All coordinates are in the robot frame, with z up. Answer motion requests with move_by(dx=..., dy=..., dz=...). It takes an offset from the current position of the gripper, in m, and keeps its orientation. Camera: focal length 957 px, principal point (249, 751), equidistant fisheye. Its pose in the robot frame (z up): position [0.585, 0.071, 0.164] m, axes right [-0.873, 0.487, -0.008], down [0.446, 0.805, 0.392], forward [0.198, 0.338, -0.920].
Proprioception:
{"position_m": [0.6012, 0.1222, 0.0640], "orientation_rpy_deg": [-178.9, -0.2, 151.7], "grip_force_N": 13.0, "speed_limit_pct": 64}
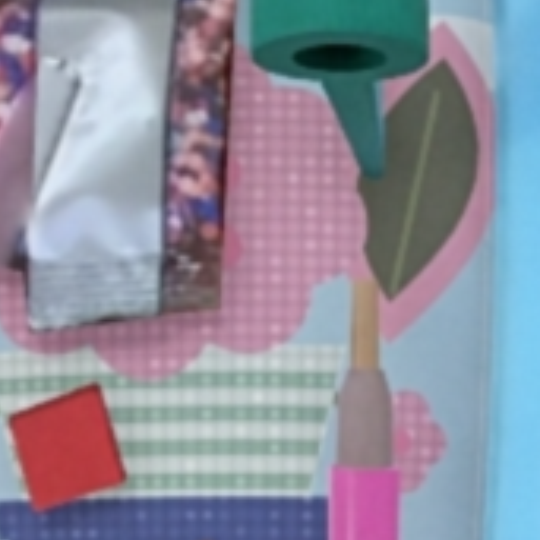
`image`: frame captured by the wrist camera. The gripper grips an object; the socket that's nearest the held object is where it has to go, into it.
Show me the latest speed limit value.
64%
